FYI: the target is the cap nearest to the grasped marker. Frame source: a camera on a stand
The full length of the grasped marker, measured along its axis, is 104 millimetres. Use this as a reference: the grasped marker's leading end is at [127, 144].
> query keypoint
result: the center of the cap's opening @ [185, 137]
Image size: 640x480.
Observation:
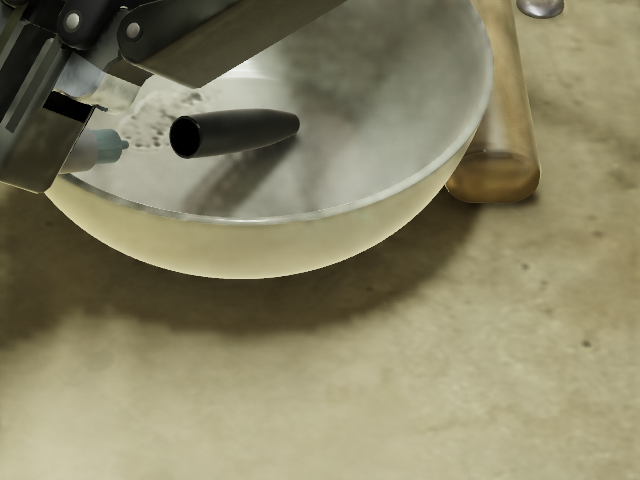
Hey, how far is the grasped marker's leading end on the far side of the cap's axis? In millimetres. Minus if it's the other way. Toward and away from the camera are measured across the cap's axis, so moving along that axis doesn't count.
-5
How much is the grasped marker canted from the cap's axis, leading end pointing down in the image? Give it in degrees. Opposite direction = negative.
2
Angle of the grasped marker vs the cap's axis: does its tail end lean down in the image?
No
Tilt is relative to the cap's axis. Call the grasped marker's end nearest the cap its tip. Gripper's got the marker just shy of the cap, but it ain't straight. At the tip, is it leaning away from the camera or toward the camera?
Toward
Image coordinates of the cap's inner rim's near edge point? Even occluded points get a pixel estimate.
[199, 135]
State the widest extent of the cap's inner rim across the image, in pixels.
38 px
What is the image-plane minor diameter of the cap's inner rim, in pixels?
29 px
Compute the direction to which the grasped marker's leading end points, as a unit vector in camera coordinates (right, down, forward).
[0.65, -0.09, 0.75]
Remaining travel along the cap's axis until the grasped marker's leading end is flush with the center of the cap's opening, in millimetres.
30 mm
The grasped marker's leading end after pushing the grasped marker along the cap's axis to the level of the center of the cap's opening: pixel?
[199, 135]
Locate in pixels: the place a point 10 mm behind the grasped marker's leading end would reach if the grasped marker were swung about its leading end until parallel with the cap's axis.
[102, 147]
